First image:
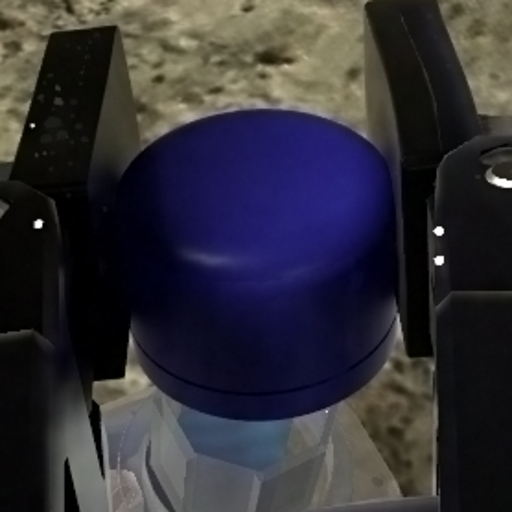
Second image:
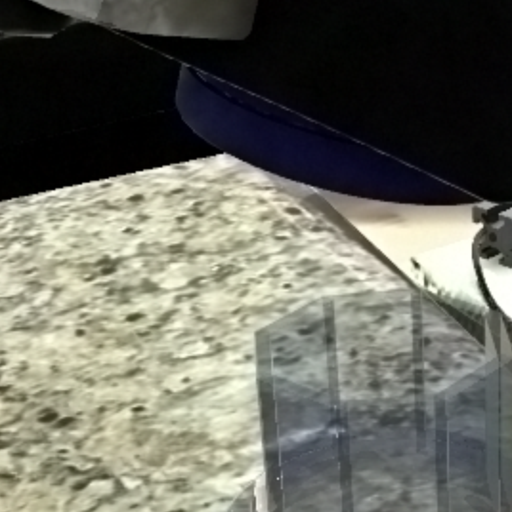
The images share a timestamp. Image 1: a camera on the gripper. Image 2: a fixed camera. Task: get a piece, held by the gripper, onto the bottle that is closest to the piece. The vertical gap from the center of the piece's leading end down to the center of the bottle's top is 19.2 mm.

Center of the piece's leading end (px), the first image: (265, 324)
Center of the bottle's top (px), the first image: (249, 394)
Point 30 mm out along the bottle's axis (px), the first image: (273, 250)
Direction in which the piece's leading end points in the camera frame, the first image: [0.06, 0.79, 0.61]
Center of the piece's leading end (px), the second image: (347, 136)
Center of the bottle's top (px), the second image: (380, 344)
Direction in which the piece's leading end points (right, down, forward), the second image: [-0.19, 0.85, 0.49]
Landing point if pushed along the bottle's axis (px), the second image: (358, 341)
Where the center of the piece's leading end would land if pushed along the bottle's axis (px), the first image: (250, 409)
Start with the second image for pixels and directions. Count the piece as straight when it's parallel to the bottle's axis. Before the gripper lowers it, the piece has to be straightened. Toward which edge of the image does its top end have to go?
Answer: Left
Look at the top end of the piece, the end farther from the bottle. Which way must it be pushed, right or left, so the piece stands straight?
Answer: Left
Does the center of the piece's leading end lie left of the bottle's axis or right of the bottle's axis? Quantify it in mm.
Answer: Left, 2.0 mm
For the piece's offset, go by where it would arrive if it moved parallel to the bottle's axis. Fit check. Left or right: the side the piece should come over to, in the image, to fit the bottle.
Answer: Right
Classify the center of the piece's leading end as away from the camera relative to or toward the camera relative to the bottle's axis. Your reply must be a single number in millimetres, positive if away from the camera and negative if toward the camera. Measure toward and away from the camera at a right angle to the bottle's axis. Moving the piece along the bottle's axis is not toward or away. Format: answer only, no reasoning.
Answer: 0.8
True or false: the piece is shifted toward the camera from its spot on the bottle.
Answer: False
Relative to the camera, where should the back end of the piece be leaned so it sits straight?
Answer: Toward the camera
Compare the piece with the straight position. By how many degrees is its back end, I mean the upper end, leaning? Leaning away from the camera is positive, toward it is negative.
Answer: +2°
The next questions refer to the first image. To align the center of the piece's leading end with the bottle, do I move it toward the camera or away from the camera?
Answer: Away
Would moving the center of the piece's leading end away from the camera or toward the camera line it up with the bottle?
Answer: Away
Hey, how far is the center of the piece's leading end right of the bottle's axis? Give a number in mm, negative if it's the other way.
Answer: 0.4
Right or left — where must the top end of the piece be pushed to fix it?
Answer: It must be pushed to the right.
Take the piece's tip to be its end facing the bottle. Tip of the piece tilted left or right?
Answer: Right
